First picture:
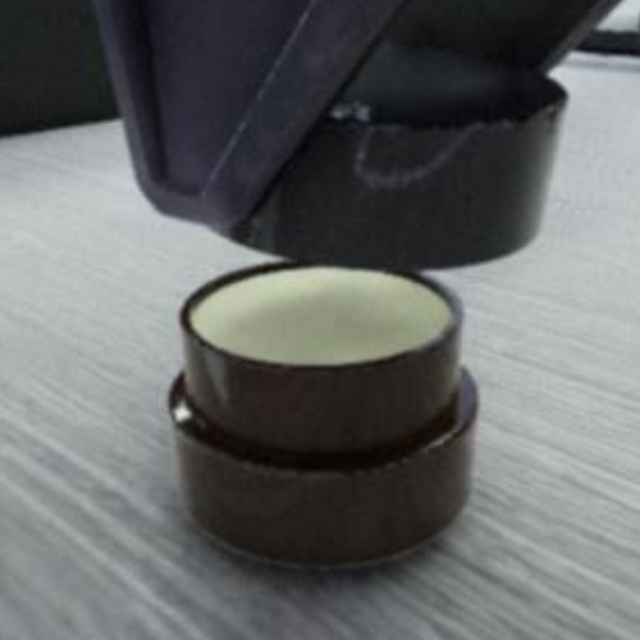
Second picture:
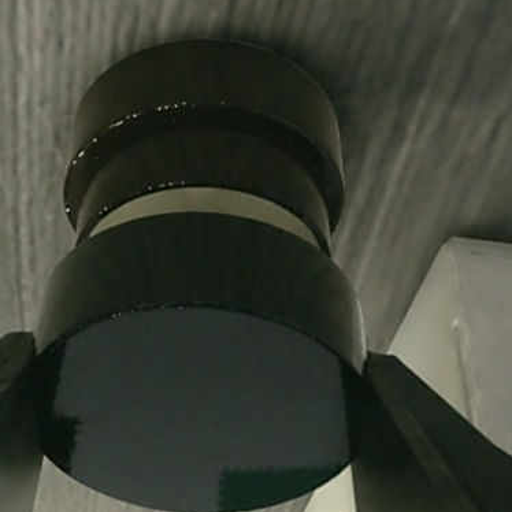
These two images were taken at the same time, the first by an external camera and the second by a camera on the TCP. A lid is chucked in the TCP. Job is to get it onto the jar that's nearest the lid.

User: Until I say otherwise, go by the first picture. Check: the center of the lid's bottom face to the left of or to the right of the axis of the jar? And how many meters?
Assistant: Right, 0.006 m

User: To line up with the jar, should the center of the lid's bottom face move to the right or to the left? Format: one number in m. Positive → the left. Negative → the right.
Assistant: 0.006

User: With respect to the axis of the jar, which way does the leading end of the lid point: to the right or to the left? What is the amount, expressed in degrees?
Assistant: Left, 5°

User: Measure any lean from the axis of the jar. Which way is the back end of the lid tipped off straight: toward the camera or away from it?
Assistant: The back end is tipped toward the camera.

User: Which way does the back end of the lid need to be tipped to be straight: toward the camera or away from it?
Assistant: The back end needs to be tipped away from the camera.

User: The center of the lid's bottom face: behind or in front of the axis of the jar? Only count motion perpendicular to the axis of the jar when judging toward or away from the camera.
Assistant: In front

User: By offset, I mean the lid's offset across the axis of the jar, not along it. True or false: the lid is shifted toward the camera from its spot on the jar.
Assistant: True
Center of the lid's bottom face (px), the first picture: (361, 201)
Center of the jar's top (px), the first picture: (319, 305)
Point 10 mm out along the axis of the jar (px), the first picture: (318, 237)
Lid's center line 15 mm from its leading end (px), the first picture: (373, 81)
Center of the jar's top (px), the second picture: (202, 269)
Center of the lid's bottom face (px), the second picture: (199, 328)
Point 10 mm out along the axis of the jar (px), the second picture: (200, 322)
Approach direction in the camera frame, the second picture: [0.03, -0.74, 0.67]
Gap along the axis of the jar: 0.016 m
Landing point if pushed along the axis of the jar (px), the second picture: (201, 240)
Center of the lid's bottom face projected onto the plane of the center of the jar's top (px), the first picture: (361, 316)

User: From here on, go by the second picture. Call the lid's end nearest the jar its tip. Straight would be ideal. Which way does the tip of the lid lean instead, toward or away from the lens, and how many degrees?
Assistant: Away from the lens, 5°
